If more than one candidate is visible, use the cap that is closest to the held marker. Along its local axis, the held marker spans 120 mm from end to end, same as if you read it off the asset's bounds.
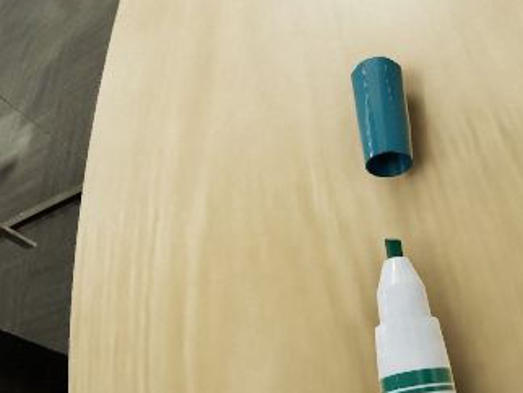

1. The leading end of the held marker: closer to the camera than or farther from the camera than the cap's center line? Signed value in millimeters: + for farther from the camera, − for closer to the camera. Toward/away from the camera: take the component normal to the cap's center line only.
-3.9
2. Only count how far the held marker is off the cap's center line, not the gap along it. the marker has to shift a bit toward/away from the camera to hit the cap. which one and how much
away, 3.9 mm
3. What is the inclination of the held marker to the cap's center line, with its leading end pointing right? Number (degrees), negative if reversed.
-1
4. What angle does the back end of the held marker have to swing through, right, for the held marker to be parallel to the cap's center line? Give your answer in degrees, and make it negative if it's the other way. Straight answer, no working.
-1
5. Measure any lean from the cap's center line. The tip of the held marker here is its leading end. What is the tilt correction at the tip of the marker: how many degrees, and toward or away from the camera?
3° away from the camera
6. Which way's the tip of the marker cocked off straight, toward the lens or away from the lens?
Toward
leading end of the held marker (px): [390, 236]
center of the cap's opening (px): [389, 164]
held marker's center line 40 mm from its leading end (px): [415, 387]
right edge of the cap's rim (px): [411, 161]
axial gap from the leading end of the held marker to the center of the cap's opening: 24.8 mm
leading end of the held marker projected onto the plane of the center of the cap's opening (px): [380, 158]
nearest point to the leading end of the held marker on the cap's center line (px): [399, 241]
